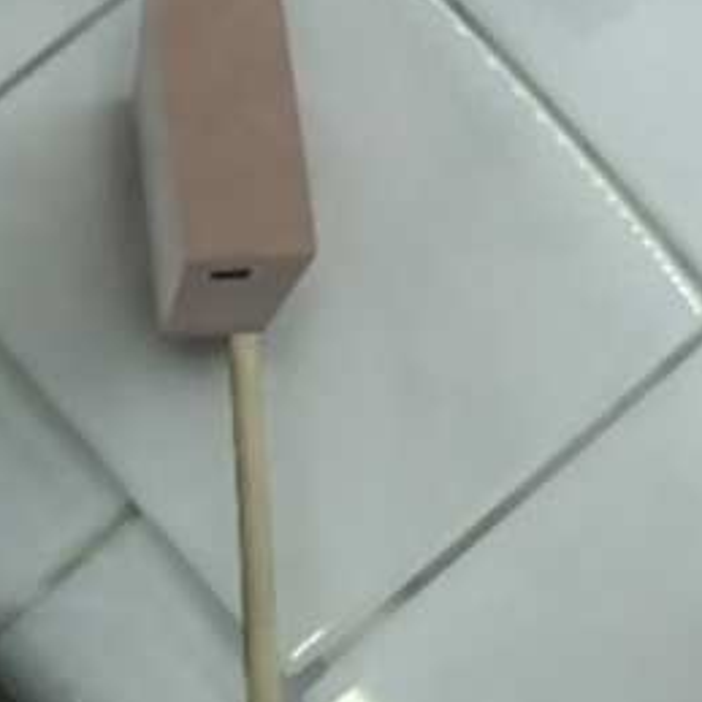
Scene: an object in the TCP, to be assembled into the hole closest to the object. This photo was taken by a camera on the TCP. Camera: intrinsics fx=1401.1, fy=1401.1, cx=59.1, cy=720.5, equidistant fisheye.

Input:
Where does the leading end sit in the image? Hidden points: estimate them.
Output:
(243, 340)

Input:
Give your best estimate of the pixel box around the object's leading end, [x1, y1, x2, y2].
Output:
[228, 333, 258, 346]

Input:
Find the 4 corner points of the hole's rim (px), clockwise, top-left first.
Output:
(211, 271), (255, 268), (250, 277), (207, 280)

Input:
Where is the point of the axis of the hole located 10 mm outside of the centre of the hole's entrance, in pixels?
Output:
(239, 346)

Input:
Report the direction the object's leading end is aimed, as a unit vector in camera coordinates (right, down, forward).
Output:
[-0.02, -0.98, 0.17]

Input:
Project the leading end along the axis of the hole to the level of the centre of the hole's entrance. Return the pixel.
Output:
(235, 274)

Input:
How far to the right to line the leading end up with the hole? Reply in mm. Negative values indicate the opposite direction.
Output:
-0.6

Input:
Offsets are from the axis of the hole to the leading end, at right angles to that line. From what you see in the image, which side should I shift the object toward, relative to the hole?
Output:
The left

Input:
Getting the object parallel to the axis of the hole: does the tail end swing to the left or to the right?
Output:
right

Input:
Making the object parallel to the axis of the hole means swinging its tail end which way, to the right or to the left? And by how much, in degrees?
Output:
right, 2.1 degrees

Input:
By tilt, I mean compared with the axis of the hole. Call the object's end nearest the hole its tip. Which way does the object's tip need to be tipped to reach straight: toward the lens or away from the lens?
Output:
Toward the lens, by 15.3°.

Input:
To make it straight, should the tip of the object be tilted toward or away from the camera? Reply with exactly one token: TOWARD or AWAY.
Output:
TOWARD

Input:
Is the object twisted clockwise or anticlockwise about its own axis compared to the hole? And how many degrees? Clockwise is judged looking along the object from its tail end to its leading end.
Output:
Unclear from this view: somewhere between 11.0 degrees clockwise and 32.0 degrees anticlockwise. A closer look or another angle would help.

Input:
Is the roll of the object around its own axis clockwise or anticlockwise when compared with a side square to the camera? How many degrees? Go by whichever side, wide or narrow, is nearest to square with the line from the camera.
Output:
Hard to tell from this view: somewhere between 15.0 degrees clockwise and 28.0 degrees anticlockwise. I'd look again from closer, or from another side.

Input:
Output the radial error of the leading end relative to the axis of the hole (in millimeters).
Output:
0.7 mm
